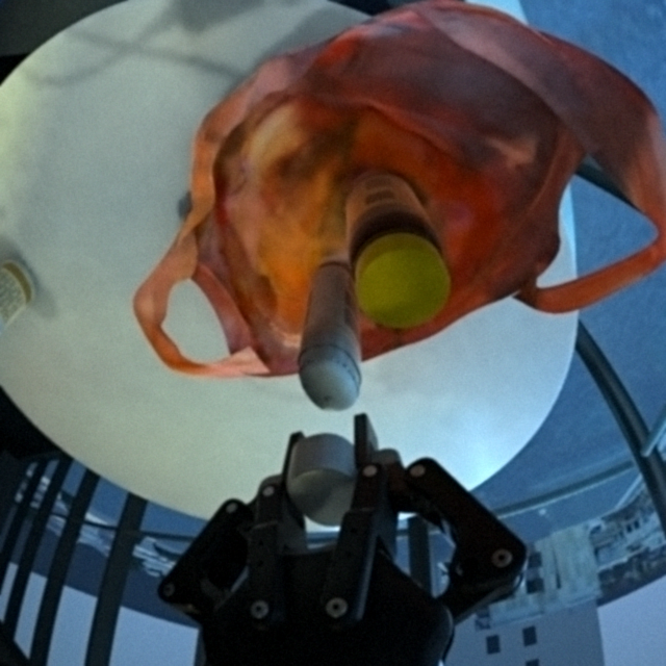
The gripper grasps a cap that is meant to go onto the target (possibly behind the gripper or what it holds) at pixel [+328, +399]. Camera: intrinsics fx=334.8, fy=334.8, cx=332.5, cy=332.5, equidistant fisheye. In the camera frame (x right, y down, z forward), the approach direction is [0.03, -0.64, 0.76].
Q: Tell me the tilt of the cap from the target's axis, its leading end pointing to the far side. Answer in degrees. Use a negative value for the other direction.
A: 16.7

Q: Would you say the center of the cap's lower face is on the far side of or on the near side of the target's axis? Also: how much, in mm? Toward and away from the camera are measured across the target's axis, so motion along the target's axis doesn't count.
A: 8.3 mm to the far side
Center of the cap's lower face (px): [330, 467]
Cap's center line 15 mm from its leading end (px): [329, 491]
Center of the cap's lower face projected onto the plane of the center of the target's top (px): [333, 409]
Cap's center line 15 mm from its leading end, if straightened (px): [329, 496]
